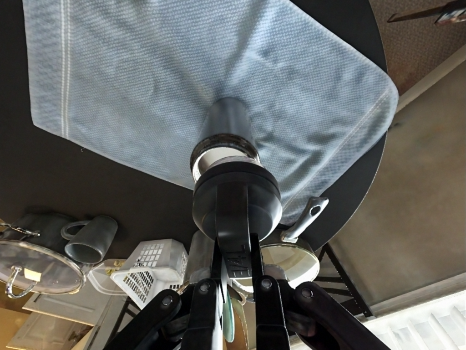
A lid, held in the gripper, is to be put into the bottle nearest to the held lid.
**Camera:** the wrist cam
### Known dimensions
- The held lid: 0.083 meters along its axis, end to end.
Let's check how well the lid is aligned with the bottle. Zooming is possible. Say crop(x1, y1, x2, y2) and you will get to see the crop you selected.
crop(140, 80, 350, 290)
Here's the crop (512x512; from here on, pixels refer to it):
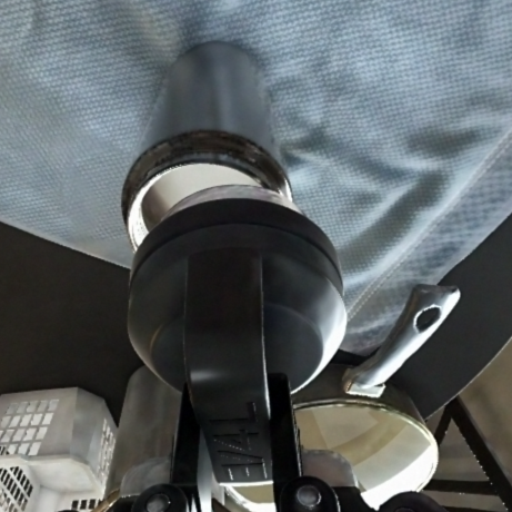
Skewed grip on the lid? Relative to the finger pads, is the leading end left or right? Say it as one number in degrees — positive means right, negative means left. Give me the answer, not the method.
1
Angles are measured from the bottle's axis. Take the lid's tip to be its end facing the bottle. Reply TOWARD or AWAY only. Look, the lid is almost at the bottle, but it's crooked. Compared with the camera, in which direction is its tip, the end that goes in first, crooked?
TOWARD
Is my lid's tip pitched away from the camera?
No.
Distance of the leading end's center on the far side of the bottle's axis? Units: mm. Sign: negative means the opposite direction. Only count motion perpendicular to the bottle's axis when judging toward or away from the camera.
-6.4
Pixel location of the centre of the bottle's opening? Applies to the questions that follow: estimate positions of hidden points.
(206, 233)
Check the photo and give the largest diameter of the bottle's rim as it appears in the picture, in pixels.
151 px
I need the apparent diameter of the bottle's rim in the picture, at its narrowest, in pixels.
125 px
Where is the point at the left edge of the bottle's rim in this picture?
(130, 232)
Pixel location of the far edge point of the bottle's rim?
(206, 291)
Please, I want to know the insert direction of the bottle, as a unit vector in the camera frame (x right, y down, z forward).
[0.00, -0.56, 0.83]
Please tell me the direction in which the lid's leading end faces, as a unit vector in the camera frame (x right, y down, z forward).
[0.00, -0.60, 0.80]
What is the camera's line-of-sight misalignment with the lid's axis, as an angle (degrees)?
40°
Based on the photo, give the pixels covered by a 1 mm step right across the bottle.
2.1
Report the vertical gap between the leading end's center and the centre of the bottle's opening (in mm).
24.3 mm
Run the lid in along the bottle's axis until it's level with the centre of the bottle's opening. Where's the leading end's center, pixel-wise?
(233, 222)
